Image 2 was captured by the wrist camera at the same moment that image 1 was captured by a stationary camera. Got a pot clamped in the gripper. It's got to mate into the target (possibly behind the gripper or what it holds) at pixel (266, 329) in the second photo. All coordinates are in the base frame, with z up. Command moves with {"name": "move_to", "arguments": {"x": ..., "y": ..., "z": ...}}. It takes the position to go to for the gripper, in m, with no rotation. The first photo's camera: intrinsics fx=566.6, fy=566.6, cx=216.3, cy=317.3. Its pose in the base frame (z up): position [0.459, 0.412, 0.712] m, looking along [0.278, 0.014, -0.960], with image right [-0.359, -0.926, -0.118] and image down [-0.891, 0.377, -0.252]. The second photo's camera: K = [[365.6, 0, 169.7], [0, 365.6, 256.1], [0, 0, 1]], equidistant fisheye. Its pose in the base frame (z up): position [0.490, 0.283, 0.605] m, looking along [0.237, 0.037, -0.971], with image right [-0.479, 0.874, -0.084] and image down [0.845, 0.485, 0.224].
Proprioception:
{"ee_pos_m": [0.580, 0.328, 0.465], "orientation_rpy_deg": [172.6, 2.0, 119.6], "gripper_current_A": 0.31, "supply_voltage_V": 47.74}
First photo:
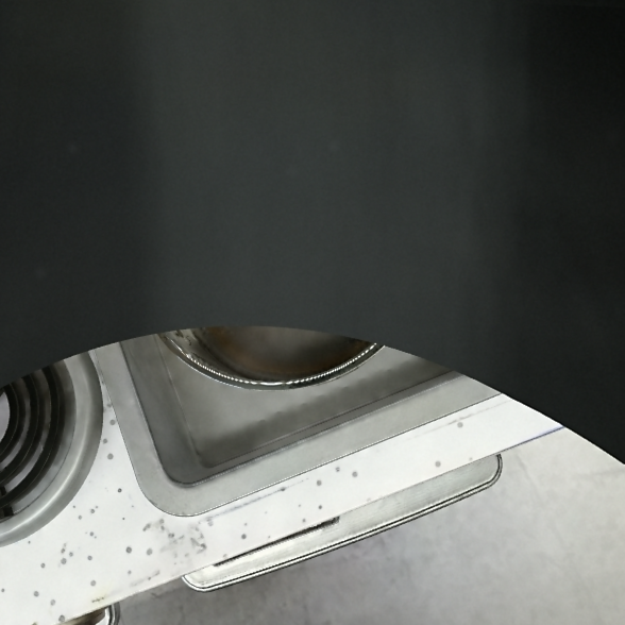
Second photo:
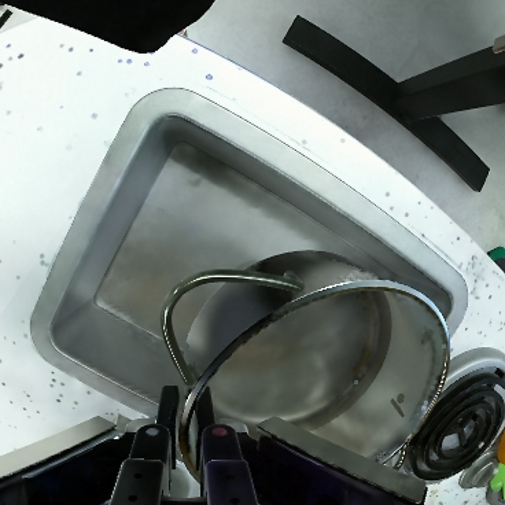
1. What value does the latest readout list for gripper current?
0.31 A
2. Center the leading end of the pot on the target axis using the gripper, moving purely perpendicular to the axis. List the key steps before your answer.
Now at [0.580, 0.328, 0.465]
Move by [0.001, -0.012, 0.000]
x: 0.580 + 0.001 = 0.581
y: 0.328 - 0.012 = 0.316
z: 0.465 + 0.000 = 0.465
=> {"name": "move_to", "arguments": {"x": 0.581, "y": 0.316, "z": 0.465}}
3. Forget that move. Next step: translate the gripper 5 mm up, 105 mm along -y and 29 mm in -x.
{"name": "move_to", "arguments": {"x": 0.551, "y": 0.223, "z": 0.470}}
